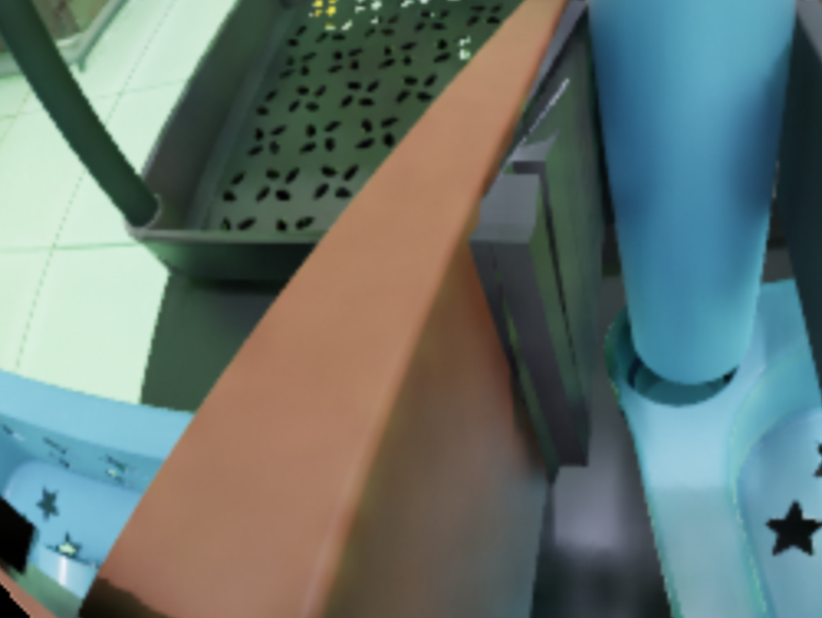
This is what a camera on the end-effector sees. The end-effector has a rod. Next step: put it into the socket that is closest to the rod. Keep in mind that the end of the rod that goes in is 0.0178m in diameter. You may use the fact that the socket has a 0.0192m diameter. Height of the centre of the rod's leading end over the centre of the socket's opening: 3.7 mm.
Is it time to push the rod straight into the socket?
Not yet. Swing the rod's rear end 8 degrees to the near side, pivoting on its lower end. Shift the rod 2.1 mm left. Then slide it straight in.
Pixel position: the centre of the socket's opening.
(678, 348)
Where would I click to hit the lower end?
(691, 337)
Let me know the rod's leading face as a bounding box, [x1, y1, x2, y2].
[633, 292, 749, 387]
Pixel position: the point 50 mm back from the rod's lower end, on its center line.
(691, 61)
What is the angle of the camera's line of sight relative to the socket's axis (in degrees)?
23 degrees
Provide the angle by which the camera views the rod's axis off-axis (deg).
32 degrees
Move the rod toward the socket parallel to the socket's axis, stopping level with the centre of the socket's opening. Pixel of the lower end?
(691, 346)
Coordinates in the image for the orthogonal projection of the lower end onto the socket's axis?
(677, 339)
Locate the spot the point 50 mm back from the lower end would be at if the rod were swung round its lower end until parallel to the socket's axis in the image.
(694, 108)
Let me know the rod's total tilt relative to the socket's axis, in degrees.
8 degrees
